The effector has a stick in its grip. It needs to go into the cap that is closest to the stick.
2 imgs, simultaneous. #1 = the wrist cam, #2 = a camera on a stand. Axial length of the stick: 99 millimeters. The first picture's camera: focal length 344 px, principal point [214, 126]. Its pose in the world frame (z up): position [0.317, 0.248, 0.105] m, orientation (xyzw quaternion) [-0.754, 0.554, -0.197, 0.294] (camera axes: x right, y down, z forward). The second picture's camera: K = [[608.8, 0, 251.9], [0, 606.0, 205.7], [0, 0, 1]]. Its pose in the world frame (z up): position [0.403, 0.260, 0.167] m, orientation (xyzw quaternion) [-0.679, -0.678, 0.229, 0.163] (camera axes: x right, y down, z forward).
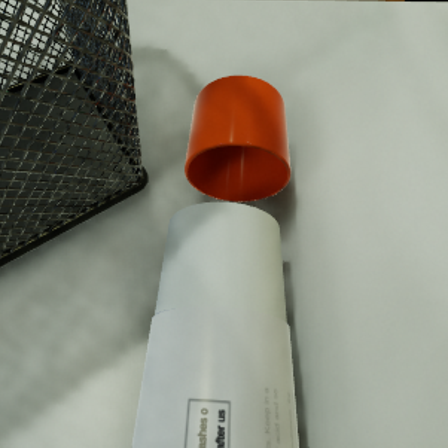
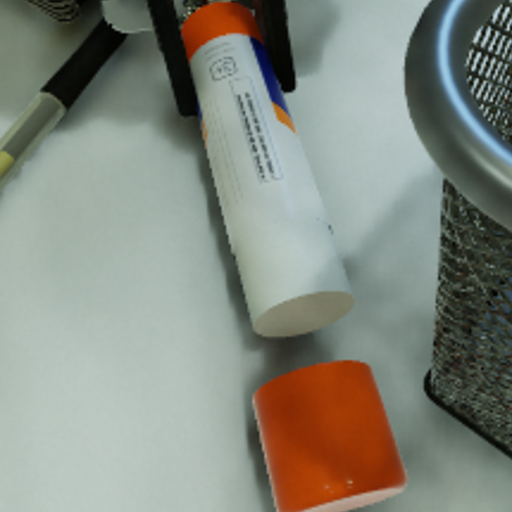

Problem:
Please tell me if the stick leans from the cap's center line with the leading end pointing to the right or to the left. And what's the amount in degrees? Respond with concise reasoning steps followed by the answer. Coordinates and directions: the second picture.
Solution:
Leading end at [304, 315]
50 mm back along its center line: [255, 151]
If it were straight, that would be at [258, 153]
The difference has a component of 2.6 px to the left
At about 3.58 px/mm, that's 2.6 / 3.58 = 0.7 mm
Its back end leans asin(0.7 / 50) = 1° that way, so its leading end points to the right
=> Right, 1°
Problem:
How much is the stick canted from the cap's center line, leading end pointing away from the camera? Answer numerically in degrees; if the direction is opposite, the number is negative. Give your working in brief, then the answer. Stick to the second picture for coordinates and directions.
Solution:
Leading end at [304, 315]
50 mm back along its center line: [255, 151]
If it were straight, that would be at [258, 153]
The difference has a component of 2.5 px nearer to the camera
At about 2.18 px/mm, that's 2.5 / 2.18 = 1.1 mm
Its back end leans asin(1.1 / 50) = 1° that way, so its leading end points further from the camera
=> 1
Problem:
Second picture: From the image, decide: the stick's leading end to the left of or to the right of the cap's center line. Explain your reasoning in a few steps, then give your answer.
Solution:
Leading end at [304, 315], cap at [311, 384]
Gap along the axis ≈ 15.6 mm
Pushed straight in, it lands at [322, 379]
Its miss has a component of 12.0 px to the right
Scale that way ≈ 4.49 px/mm
Offset = 12.0 / 4.49 = 2.7 mm
=> Right
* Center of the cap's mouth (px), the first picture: [236, 176]
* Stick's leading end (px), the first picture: [223, 230]
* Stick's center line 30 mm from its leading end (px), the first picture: [217, 399]
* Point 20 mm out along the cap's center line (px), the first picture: [234, 253]
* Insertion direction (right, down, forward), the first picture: [0.07, -0.75, 0.65]
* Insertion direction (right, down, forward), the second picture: [0.21, 0.81, -0.54]
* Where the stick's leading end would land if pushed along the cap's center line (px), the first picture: [227, 172]
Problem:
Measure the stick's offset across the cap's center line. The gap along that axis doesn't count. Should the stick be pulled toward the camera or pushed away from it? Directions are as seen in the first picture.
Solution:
pushed
